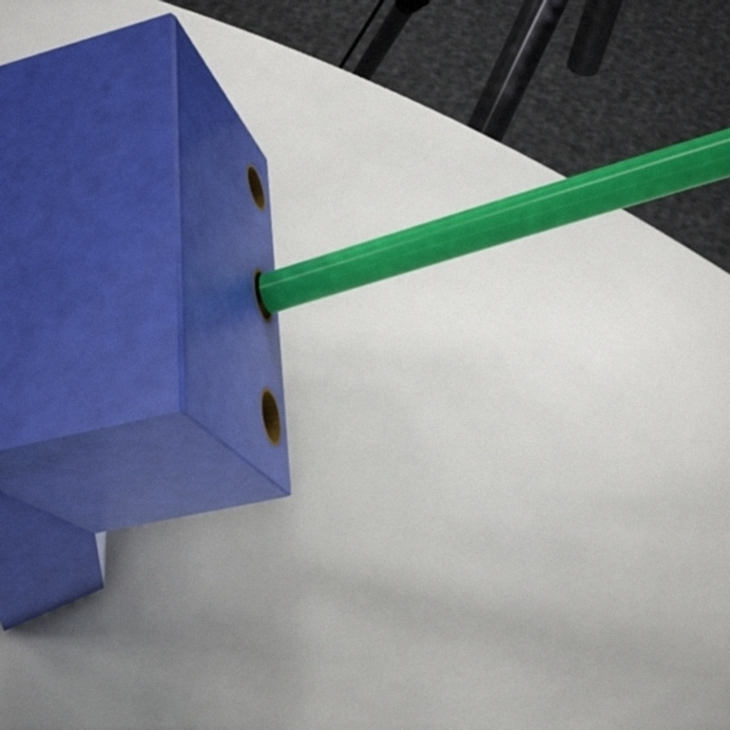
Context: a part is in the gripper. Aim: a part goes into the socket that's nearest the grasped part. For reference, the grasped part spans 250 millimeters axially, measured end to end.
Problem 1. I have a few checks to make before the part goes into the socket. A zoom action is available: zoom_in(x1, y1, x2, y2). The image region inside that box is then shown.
zoom_in(200, 210, 400, 410)
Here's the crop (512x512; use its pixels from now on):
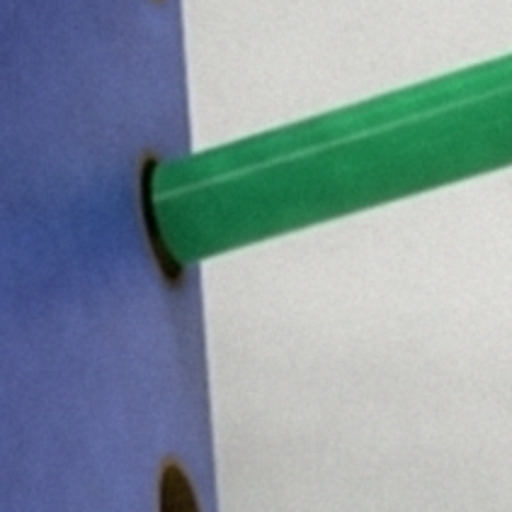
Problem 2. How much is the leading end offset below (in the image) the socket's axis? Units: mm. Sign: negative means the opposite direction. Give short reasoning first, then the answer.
Leading end at (174, 214), socket at (162, 219)
Gap along the axis ≈ 1.1 mm
Pushed straight in, it lands at (162, 217)
Its miss has a component of 1.9 px toward the top of the picture
Scale that way ≈ 12.55 px/mm
Offset = 1.9 / 12.55 = 0.2 mm
=> -0.2
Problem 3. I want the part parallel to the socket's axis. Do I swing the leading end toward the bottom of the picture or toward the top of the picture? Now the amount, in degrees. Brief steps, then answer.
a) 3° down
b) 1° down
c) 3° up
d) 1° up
Leading end at (174, 214)
20 mm back along its center line: (405, 146)
If it were straight, that would be at (412, 157)
The difference has a component of 12.6 px toward the top of the picture
At about 12.88 px/mm, that's 12.6 / 12.88 = 1.0 mm
Its rear end leans asin(1.0 / 20) = 3° that way, so its leading end points toward the bottom of the picture
=> c
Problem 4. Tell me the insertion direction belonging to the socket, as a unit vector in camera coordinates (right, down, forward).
[-0.96, 0.21, 0.21]
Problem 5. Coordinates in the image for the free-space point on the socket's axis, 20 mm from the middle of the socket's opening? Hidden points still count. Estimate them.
(399, 162)
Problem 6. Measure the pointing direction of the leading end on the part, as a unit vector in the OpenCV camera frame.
[-0.93, 0.24, 0.28]
